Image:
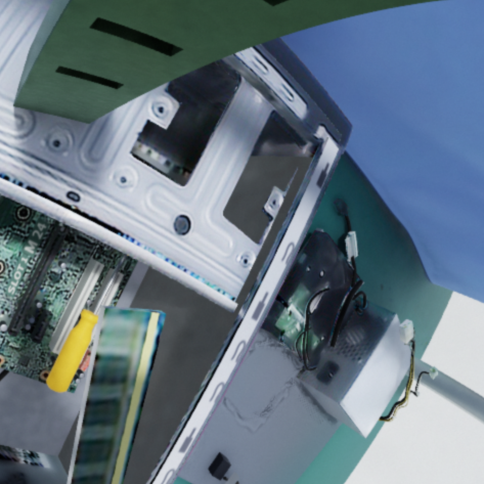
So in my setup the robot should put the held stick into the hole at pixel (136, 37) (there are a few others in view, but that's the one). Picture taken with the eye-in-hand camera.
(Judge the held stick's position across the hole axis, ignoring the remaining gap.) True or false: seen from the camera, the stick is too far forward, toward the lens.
False
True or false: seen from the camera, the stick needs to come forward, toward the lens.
True
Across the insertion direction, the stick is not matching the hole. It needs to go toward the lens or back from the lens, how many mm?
Toward the lens, 6.3 mm.
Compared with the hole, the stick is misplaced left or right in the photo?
Right
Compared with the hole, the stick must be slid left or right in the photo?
Left
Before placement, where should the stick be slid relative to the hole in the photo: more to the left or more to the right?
It should be slid more to the left.
